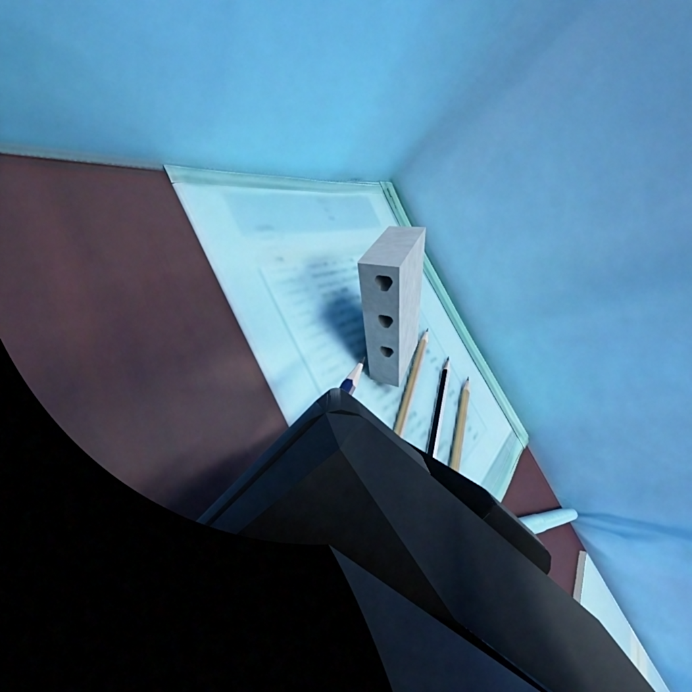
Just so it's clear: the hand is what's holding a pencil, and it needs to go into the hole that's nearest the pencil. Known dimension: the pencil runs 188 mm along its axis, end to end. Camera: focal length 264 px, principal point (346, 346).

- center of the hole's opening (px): (385, 321)
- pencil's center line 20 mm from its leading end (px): (349, 385)
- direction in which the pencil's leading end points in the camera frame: [0.40, -0.64, 0.66]
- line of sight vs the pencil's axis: 49 degrees
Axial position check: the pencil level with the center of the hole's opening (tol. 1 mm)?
no
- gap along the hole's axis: 0.0287 m
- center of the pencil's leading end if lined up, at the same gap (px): (365, 355)
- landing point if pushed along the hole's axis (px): (384, 322)
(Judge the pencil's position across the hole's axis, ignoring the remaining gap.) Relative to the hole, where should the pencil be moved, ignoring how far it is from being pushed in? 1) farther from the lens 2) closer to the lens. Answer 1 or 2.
2
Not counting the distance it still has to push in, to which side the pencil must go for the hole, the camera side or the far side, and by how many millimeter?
To the camera side, 1.6 mm.
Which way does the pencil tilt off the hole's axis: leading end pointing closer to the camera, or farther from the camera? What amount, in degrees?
farther, 4 degrees
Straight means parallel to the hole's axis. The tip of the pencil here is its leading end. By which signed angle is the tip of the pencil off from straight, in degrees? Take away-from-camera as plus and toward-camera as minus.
+4°
